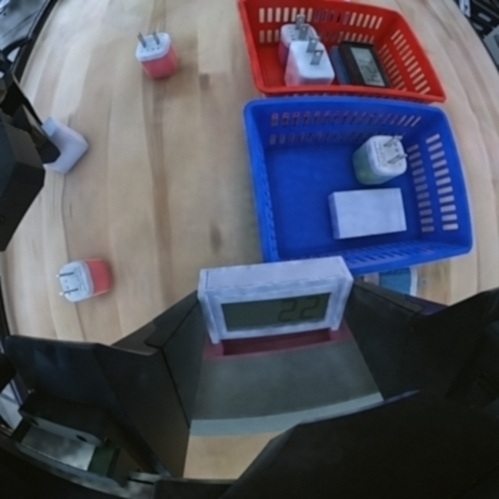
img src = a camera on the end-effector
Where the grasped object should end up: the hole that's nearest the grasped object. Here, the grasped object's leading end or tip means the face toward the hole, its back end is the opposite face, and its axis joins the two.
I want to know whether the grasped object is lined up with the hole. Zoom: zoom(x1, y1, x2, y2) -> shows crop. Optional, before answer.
zoom(140, 250, 350, 460)
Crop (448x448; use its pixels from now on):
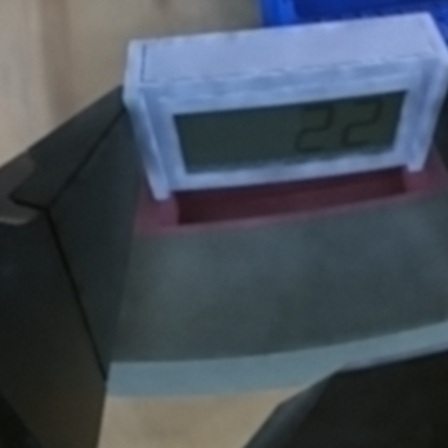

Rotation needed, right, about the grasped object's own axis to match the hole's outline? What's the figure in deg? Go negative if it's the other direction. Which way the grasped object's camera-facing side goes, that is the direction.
0

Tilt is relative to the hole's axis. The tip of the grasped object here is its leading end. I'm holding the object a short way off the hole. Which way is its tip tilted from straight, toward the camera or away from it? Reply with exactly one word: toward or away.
away

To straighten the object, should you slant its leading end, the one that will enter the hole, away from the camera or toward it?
toward

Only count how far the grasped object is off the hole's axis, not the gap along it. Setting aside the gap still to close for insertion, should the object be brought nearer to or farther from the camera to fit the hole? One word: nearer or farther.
farther

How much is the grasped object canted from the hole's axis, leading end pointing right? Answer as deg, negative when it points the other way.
-4
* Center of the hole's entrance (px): (292, 178)
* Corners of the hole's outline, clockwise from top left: (162, 162), (408, 127), (432, 187), (159, 227)
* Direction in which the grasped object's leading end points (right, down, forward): [0.06, 0.79, 0.60]
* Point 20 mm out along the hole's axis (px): (287, 120)
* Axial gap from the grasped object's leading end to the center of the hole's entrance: 9.8 mm
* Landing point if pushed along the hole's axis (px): (289, 188)
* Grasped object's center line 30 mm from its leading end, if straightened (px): (277, 56)
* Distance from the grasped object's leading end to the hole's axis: 3.0 mm
